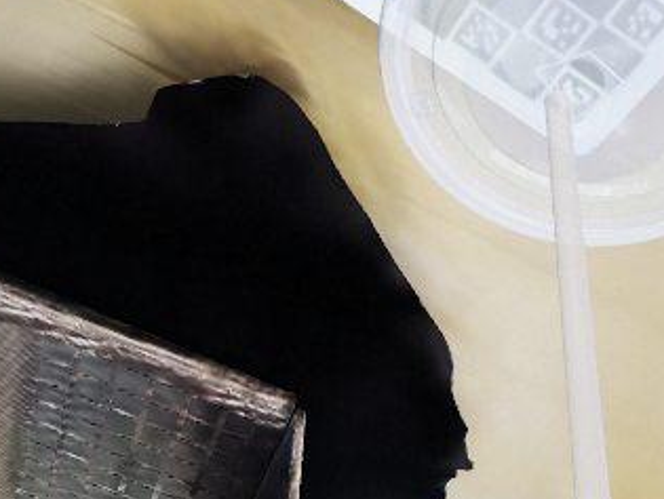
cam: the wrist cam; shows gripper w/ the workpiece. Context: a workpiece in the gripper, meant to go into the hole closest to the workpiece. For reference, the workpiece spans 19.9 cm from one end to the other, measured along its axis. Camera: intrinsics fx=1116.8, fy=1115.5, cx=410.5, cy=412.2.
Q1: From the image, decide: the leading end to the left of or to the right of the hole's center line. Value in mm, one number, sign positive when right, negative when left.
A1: -3.3

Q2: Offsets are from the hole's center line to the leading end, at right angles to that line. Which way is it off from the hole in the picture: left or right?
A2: Left

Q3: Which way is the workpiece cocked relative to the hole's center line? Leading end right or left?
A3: Left

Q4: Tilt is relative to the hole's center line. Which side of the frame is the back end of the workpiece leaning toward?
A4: Right
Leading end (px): (556, 100)
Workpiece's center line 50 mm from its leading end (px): (569, 237)
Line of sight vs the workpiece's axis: 34 degrees
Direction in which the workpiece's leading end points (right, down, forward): [0.04, -0.75, 0.66]
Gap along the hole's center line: 6.4 mm
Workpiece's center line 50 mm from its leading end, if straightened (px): (521, 232)
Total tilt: 11 degrees
